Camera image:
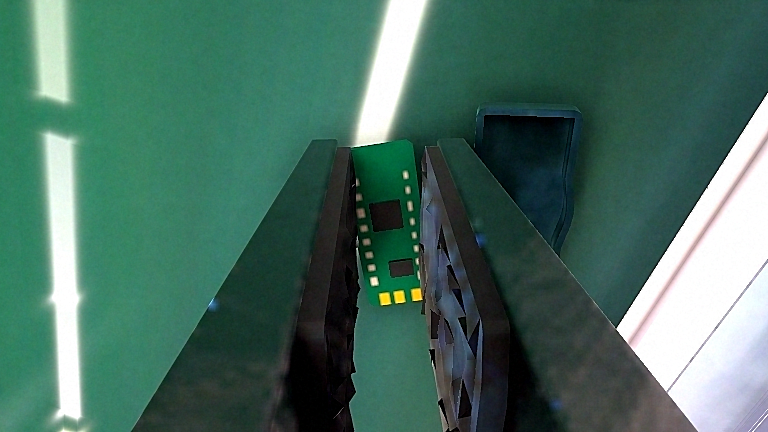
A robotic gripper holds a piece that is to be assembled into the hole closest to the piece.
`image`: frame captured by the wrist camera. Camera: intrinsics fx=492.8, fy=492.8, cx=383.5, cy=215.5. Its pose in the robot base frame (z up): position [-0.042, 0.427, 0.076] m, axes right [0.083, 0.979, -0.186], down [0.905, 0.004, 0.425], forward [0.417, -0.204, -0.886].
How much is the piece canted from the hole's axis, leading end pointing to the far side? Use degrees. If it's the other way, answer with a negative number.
-1
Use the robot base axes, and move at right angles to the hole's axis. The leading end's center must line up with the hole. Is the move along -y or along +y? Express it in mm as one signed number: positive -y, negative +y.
-20.3
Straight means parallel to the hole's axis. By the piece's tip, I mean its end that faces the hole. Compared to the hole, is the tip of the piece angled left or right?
Left.
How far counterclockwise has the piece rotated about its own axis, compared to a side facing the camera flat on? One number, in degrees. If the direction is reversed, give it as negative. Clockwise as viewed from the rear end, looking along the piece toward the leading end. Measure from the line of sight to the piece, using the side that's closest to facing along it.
6
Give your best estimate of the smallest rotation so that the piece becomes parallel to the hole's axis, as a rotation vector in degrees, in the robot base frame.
[12, -3, 0]
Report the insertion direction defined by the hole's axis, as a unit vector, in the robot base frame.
[0.00, 0.00, -1.00]
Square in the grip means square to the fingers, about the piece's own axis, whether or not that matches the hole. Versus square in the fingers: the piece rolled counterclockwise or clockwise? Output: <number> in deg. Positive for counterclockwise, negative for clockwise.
8
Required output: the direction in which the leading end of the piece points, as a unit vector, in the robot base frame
[-0.04, -0.20, -0.98]
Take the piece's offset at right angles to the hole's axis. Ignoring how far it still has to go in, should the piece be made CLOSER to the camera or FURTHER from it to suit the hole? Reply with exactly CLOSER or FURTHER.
CLOSER
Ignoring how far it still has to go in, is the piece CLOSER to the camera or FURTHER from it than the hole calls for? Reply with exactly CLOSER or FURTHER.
FURTHER
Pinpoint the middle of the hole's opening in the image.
(517, 211)
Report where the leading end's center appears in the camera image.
(389, 227)
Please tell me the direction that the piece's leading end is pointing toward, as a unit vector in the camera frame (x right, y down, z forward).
[-0.02, -0.46, 0.89]
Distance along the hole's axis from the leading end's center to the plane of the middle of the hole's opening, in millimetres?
4.7 mm
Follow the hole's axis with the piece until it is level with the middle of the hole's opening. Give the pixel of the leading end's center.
(393, 215)
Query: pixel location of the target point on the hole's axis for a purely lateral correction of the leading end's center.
(519, 223)
